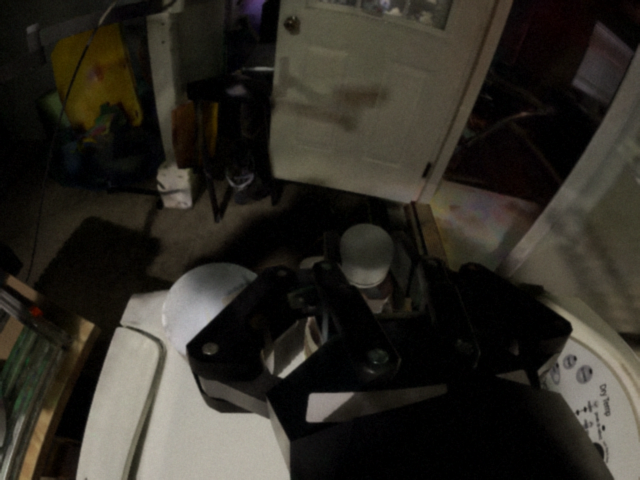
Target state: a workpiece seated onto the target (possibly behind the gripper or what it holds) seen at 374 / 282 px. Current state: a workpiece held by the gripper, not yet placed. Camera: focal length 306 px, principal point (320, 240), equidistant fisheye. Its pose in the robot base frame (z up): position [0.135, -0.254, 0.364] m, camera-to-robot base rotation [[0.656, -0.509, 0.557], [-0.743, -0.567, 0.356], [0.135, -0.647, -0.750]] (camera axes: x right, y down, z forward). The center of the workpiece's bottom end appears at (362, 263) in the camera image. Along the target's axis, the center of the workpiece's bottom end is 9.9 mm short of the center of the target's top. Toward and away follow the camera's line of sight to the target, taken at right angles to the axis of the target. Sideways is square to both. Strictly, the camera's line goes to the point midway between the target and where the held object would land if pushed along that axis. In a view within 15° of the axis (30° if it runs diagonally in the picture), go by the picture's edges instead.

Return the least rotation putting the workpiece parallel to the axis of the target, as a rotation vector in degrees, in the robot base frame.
[-1, 10, 0]
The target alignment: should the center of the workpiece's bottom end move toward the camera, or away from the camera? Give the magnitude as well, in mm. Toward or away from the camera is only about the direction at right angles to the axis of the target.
Toward, 1.2 mm
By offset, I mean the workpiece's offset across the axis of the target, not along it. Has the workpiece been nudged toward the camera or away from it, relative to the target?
Away from it
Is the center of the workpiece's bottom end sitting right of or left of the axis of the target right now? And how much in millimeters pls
Left, 10.8 mm
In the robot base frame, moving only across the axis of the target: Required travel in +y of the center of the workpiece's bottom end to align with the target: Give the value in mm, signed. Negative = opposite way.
-10.7
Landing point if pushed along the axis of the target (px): (358, 273)
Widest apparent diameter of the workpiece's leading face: 52 px
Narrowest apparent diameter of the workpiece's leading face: 46 px
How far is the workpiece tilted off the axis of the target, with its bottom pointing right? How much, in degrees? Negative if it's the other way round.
1.6
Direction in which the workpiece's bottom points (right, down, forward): [-0.04, 0.54, 0.84]
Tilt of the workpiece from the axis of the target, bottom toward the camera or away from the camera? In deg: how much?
Away, 9.5°
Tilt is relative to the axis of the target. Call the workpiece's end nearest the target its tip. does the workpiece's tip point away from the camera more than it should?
yes
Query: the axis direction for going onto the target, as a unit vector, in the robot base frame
[0.00, 0.00, -1.00]
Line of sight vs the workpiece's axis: 30.1°
